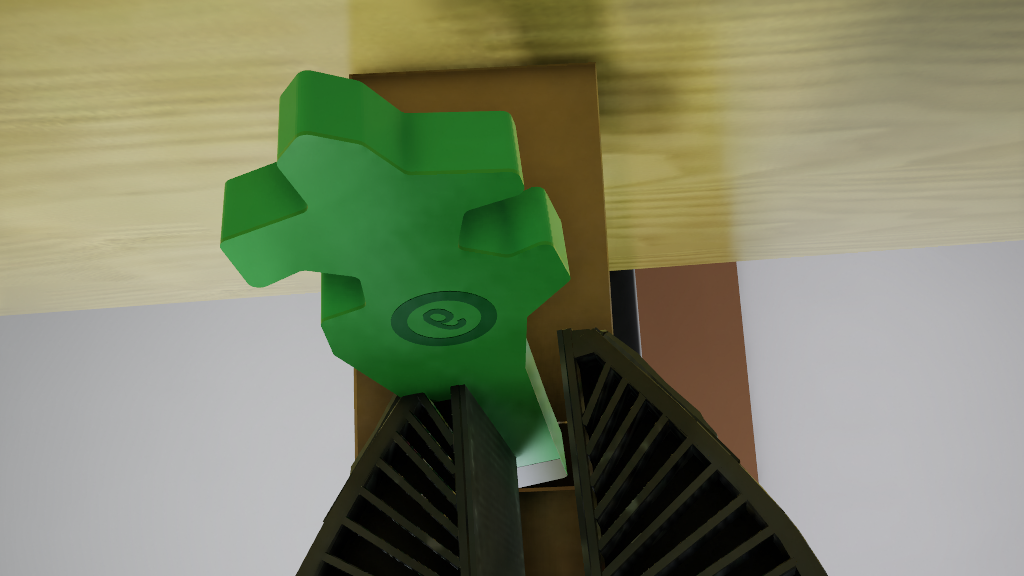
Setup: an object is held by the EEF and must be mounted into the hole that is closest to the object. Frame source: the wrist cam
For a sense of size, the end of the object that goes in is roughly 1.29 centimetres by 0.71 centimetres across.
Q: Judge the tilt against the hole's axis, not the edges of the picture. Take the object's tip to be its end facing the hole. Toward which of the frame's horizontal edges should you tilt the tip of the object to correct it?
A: Toward the top edge
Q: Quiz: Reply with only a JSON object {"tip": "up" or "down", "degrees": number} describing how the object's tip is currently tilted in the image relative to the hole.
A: {"tip": "down", "degrees": 21}
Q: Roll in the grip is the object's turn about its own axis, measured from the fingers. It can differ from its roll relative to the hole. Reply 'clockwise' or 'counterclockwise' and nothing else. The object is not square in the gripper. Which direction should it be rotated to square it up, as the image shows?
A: clockwise
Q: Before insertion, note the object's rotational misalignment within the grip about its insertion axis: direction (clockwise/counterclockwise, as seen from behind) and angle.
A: Counterclockwise, 2°
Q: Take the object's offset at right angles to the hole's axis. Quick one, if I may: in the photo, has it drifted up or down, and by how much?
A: Down, 1 mm
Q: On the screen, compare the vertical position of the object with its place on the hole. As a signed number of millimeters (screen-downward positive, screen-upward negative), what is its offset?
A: +1 mm
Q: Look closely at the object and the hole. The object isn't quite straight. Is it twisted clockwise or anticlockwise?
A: anticlockwise
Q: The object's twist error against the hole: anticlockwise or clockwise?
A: The twist error is anticlockwise.
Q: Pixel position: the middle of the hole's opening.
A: (535,456)
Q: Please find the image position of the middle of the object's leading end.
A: (524,466)
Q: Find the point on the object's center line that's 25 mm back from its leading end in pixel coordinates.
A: (489,401)
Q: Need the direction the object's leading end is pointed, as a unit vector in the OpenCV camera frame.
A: [0.20, 0.51, 0.84]
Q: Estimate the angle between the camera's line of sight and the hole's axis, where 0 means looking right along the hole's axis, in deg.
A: 1
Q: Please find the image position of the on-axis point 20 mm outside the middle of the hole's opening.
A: (536,458)
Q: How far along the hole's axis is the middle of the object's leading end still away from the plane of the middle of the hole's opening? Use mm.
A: Unclear from nearly end-on: probably 0 to 7 mm. A side view would help.
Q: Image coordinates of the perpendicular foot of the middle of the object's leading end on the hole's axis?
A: (535,457)
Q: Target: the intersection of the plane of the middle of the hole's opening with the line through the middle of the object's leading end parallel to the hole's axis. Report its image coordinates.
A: (524,465)
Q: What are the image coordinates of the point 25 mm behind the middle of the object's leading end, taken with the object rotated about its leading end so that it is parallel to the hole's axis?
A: (523,470)
